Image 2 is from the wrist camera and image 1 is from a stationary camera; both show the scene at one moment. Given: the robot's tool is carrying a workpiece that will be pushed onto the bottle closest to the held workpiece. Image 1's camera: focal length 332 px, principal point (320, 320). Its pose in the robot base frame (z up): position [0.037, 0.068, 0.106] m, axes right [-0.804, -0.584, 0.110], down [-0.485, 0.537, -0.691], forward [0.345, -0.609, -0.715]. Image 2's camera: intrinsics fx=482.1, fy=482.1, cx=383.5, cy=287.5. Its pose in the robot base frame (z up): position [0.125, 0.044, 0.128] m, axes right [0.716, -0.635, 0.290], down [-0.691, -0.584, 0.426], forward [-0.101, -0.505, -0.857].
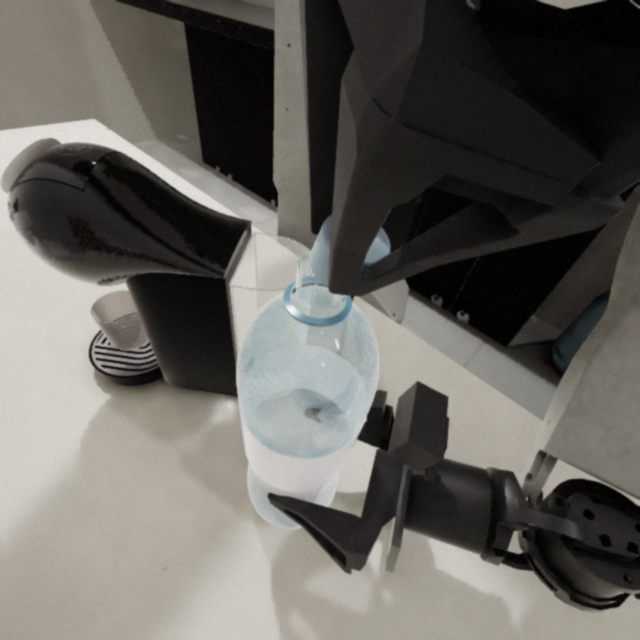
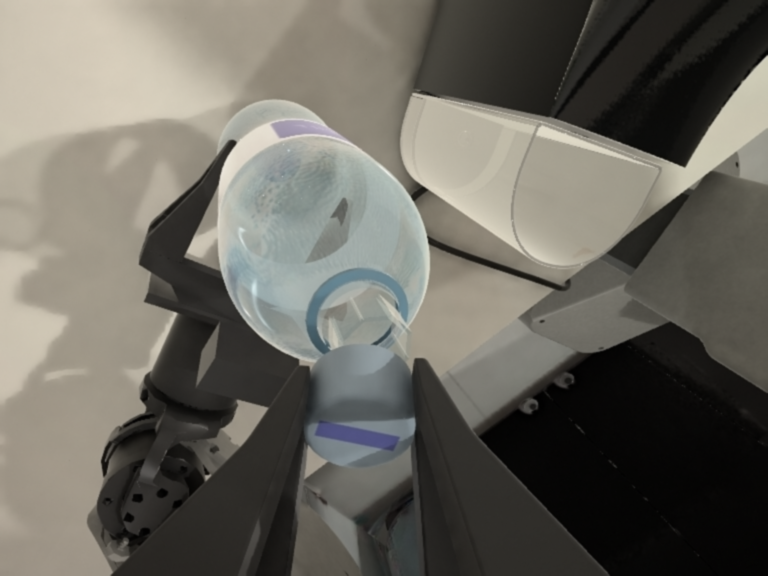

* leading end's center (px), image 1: (342, 264)
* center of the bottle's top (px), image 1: (322, 267)
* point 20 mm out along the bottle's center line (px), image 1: (328, 226)
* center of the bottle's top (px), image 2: (375, 349)
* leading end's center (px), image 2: (360, 384)
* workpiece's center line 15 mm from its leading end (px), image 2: (359, 427)
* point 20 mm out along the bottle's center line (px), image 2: (397, 393)
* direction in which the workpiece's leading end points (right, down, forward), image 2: [-0.03, -0.55, 0.84]
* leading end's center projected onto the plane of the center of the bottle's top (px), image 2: (356, 373)
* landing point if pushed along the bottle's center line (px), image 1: (340, 274)

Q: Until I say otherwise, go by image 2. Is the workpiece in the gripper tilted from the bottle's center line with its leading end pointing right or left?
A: right

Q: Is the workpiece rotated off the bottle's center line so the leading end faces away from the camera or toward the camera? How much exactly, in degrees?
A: toward, 1.4°

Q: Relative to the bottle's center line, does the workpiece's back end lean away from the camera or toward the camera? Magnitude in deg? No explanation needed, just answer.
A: away, 1.4°

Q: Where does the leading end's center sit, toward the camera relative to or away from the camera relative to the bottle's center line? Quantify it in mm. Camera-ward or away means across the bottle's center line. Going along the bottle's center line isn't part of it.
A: away, 4.5 mm
